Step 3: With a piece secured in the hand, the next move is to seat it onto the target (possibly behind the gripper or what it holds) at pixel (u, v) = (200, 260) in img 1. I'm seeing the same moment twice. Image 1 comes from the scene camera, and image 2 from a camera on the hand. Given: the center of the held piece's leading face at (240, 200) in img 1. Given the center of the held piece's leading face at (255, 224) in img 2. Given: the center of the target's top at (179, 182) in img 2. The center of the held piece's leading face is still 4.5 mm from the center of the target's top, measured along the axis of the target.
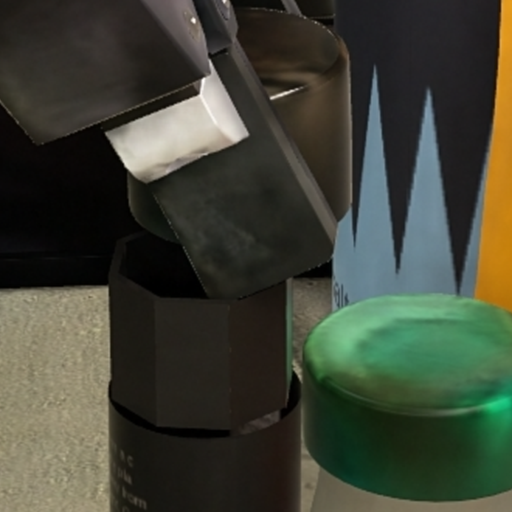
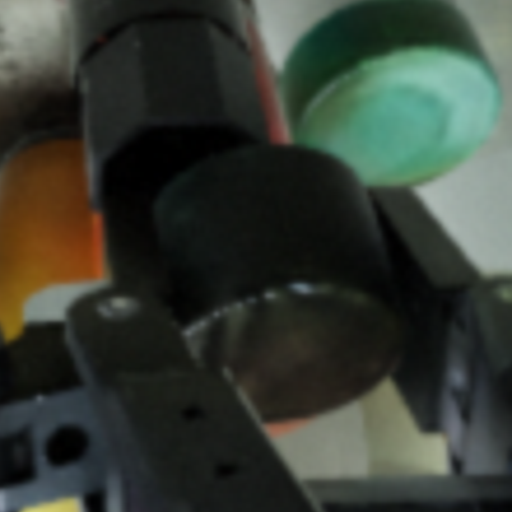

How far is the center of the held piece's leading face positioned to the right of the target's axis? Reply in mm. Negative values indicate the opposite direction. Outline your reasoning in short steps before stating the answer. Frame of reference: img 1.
Leading end at (240, 200), target at (200, 260)
Gap along the axis ≈ 4.5 mm
Pushed straight on, it lands at (240, 226)
Its miss has a component of 40.2 px to the right
Scale that way ≈ 6.55 px/mm
Offset = 40.2 / 6.55 = 6.1 mm
=> 6.1
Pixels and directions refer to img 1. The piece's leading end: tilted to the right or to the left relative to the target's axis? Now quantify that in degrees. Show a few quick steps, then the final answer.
Leading end at (240, 200)
10 mm back along its center line: (238, 142)
If it were straight, that would be at (240, 142)
The difference has a component of 1.2 px to the left
At about 6.57 px/mm, that's 1.2 / 6.57 = 0.2 mm
Its tail end leans asin(0.2 / 10) = 1° that way, so its leading end points to the right
=> 1° right
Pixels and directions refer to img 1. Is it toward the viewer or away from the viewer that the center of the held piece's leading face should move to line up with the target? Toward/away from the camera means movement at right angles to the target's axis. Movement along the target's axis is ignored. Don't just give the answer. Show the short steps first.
Img 1: leading end at (240, 200), target at (200, 260)
Img 2: leading end at (255, 224), target at (179, 182)
Let g be the gap along the axis, d the offset away from img 1's camera, and s the offset to the right in img 1
s ≈ 6.1 mm
In img 1 it looks 9.1 mm out along the axis: 0.88 g + 0.47 d = 9.1
In img 2 it looks 10.3 mm across the axis (right is positive): 1.0 d - 0.08 s = 10.3
Solving: g = 4.6 mm, d = 10.8 mm
=> Toward
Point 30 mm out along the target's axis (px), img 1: (198, 82)
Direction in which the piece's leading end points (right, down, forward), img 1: [0.03, 0.88, 0.47]
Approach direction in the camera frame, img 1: [0.01, 0.88, 0.47]
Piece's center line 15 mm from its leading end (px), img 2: (272, 301)
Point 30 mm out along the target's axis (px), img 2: (205, 346)
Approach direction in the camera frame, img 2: [-0.04, -0.76, 0.65]
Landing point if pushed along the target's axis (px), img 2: (250, 201)
